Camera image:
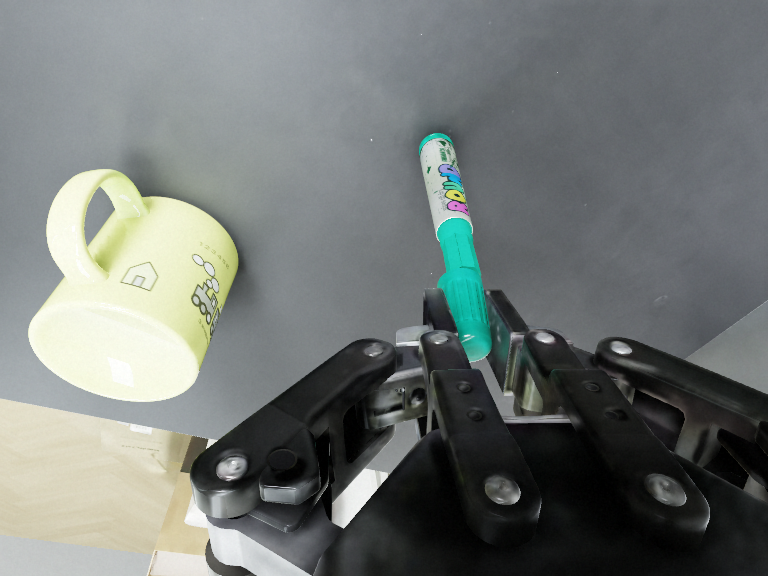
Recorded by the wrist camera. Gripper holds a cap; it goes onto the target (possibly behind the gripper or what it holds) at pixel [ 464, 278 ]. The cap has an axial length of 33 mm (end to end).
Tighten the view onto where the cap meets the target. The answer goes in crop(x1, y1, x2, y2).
crop(370, 200, 520, 350)
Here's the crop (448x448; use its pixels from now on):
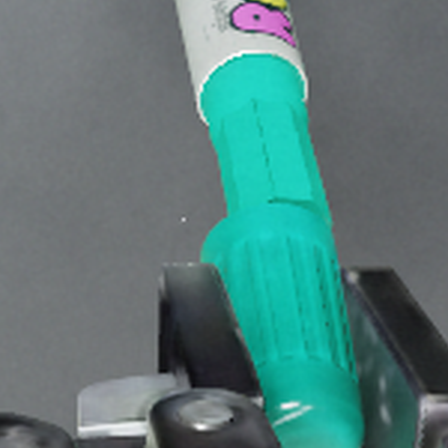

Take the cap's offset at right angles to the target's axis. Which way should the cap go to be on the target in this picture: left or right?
right

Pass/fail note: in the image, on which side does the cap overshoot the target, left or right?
Left

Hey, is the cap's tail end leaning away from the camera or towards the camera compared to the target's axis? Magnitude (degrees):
away, 1 deg

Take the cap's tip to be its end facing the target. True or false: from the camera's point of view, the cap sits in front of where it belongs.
True

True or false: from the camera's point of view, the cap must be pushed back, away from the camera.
True
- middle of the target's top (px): (283, 234)
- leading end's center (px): (266, 252)
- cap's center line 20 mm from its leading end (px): (285, 367)
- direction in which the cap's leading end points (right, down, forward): [0.01, -0.69, 0.73]
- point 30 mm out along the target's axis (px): (321, 405)
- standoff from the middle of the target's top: 4.5 mm
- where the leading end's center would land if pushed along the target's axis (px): (261, 229)
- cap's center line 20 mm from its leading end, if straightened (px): (289, 365)
